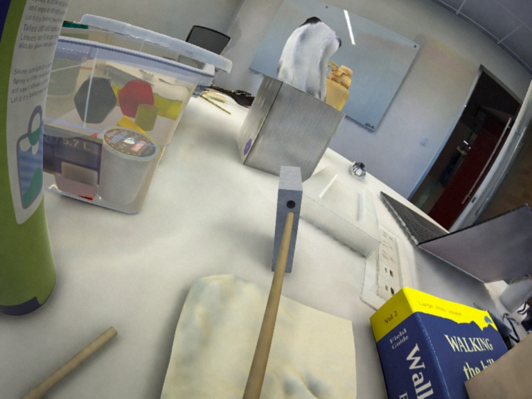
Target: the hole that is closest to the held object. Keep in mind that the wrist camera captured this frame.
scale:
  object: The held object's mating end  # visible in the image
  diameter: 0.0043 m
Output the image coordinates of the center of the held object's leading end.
[290, 214]

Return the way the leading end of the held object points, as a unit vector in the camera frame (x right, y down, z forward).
[0.19, -0.51, 0.84]

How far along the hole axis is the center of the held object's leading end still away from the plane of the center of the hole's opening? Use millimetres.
10.4 mm

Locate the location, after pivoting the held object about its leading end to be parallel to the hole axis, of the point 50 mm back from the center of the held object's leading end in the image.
[290, 270]

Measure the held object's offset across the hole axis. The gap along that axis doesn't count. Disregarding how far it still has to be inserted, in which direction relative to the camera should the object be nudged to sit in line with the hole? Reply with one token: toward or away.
toward

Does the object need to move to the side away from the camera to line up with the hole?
No

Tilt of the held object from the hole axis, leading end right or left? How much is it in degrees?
right, 6 degrees
